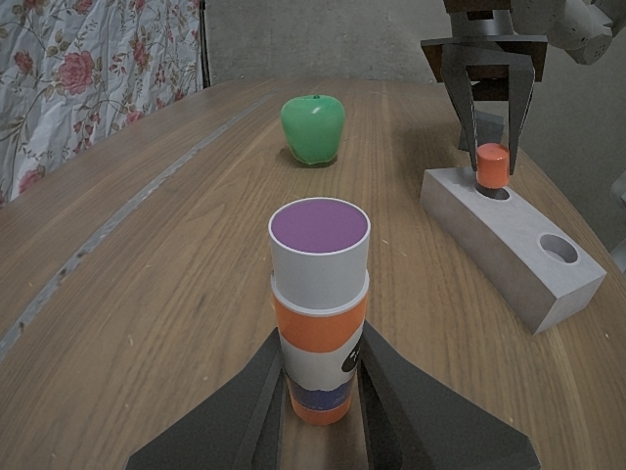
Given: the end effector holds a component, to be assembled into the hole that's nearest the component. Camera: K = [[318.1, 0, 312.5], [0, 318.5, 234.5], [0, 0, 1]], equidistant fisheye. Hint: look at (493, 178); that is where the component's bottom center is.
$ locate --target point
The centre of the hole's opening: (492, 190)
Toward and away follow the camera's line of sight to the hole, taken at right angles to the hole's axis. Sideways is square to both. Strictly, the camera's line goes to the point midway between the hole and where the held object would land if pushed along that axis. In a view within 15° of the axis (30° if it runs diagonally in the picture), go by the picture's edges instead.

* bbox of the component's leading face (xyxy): [476, 169, 509, 188]
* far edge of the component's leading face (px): (494, 170)
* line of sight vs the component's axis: 57°
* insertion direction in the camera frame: [0.02, 0.81, 0.59]
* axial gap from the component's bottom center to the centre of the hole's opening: 10 mm
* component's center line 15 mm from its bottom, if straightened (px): (497, 161)
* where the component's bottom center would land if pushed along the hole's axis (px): (490, 189)
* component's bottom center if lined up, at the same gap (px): (495, 179)
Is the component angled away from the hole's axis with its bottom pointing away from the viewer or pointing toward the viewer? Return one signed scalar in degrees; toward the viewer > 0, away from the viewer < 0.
-13
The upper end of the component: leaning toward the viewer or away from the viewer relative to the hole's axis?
toward
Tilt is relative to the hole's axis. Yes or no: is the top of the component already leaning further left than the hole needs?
yes
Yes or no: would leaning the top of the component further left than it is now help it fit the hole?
no
